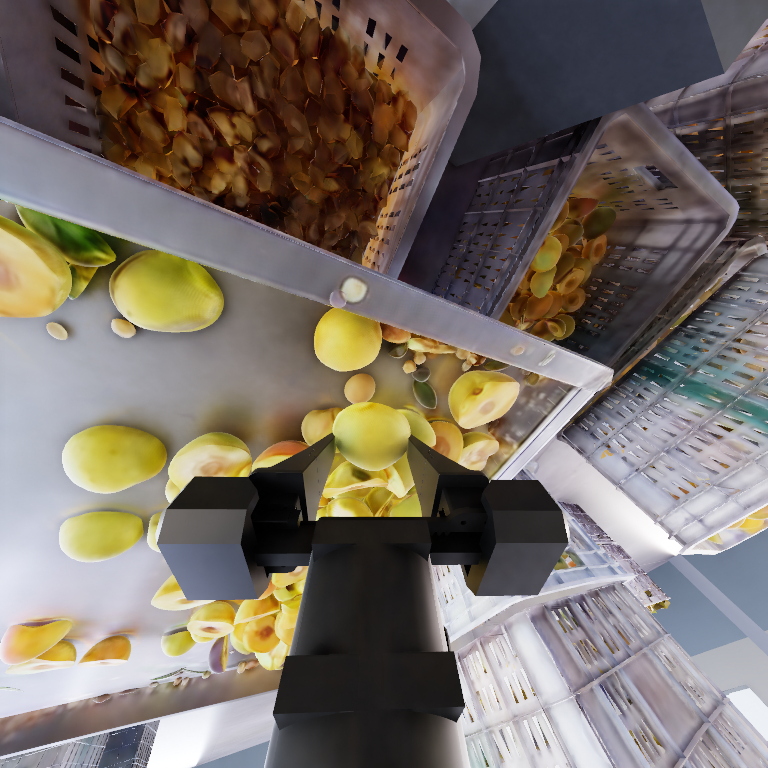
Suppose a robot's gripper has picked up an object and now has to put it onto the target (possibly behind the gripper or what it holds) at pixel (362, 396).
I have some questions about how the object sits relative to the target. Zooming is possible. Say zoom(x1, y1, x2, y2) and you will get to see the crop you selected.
zoom(300, 380, 420, 500)
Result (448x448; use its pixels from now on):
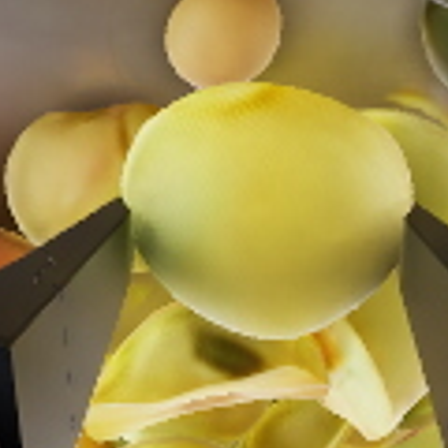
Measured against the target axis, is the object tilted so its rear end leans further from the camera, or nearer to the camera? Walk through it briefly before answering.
If it were straight, the object would be seen about 46° from end-on
It's seen about 37° from end-on
Its rear end leans 46 - 37 = 9° nearer to the camera, so its leading end points further from the camera
So: nearer
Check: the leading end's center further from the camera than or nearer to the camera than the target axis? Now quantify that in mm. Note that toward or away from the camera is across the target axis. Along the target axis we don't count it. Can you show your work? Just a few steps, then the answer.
Leading end at (266, 194), target at (231, 60)
Gap along the axis ≈ 41.7 mm
Pushed straight on, it lands at (234, 81)
Its miss has a component of 20.8 px further from the camera
Scale that way ≈ 3.04 px/mm
Offset = 20.8 / 3.04 = 6.8 mm
So: 6.8 mm further
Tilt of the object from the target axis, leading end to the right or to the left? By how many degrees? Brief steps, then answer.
Leading end at (266, 194)
30 mm back along its center line: (265, 288)
If it were straight, that would be at (295, 300)
The difference has a component of 25.9 px to the left
At about 5.13 px/mm, that's 25.9 / 5.13 = 5.0 mm
Its rear end leans asin(5.0 / 30) = 10° that way, so its leading end points to the right
So: 10° right
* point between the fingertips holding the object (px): (269, 210)
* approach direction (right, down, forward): [-0.24, -0.55, 0.80]
